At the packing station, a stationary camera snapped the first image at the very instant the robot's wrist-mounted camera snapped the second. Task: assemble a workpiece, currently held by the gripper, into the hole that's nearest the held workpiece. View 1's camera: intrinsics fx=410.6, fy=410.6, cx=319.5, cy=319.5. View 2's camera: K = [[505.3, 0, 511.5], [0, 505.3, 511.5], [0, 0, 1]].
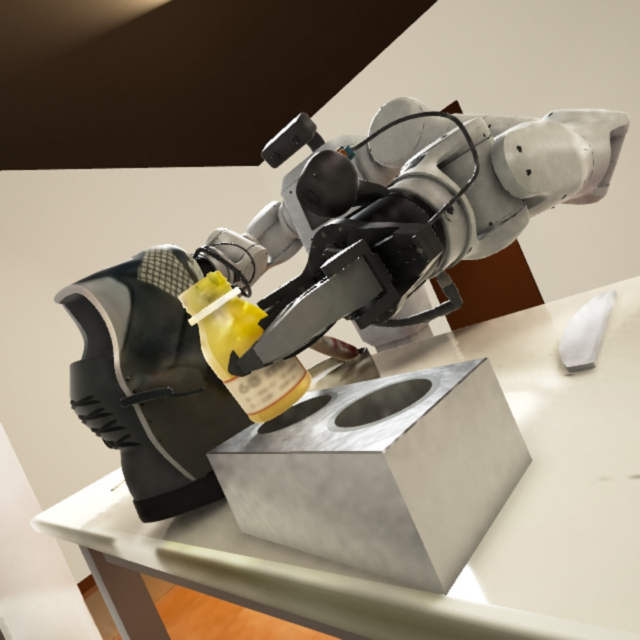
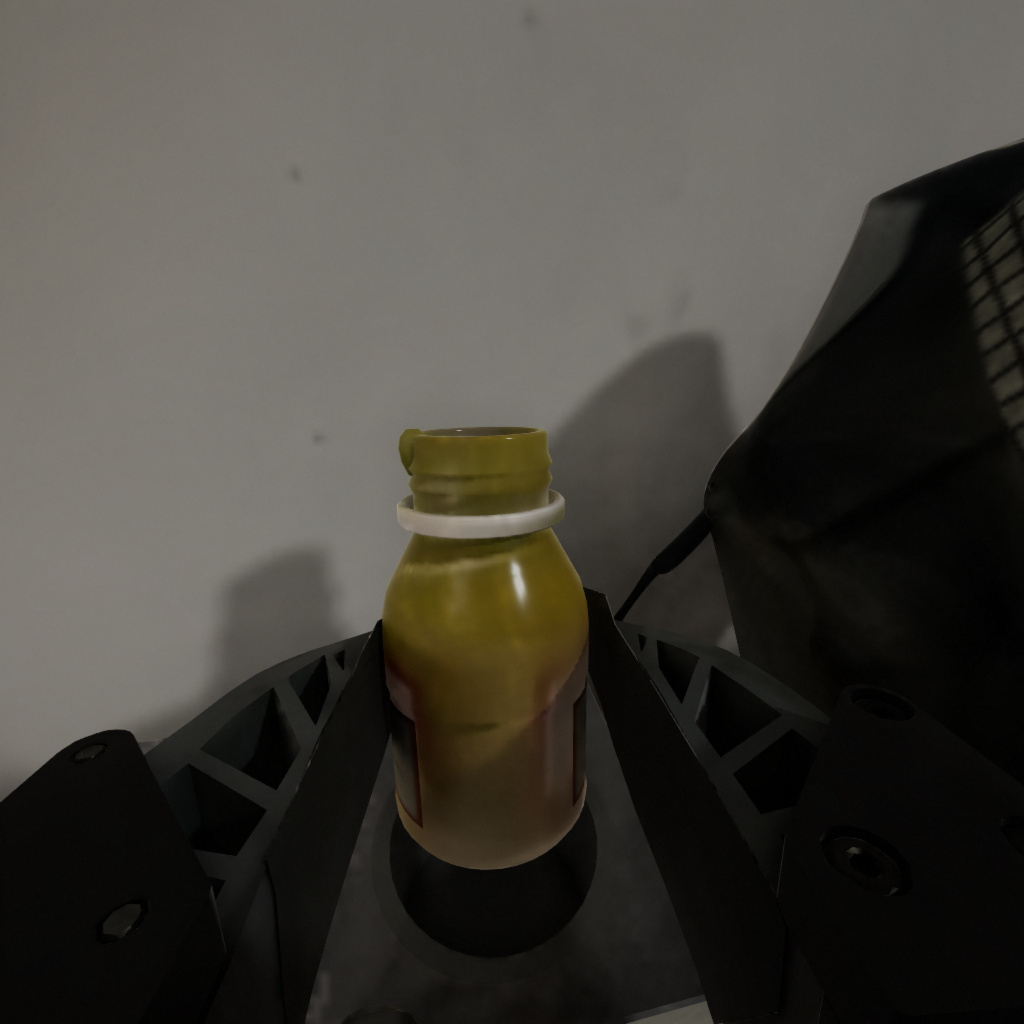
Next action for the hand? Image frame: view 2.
Tilt the workpiece's rear end 12.9° nearer to the camera, pivoting on its bottom. Move the workpiece 2.9 mm nearer to the camera. Then push it straight in.

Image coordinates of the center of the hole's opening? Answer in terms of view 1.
[294, 413]

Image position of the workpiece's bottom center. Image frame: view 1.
[284, 401]

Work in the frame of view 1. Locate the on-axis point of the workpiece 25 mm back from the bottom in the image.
[258, 366]

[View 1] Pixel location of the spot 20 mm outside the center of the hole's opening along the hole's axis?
[280, 381]

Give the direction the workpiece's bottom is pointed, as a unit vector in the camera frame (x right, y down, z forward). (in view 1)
[0.56, 0.81, 0.16]

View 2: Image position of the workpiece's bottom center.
[492, 793]

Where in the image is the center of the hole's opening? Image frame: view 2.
[494, 831]

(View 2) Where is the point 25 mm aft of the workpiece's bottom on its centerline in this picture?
[488, 693]

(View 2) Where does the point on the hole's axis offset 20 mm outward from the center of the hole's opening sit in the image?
[493, 772]

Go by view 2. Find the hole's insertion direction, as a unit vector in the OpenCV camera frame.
[-0.01, 0.90, 0.44]

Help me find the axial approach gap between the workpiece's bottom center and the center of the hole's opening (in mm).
9.2 mm

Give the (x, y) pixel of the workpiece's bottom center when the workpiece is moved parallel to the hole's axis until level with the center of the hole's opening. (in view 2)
[492, 819]

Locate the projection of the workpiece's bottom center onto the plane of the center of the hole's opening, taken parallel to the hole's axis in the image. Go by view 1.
[290, 415]
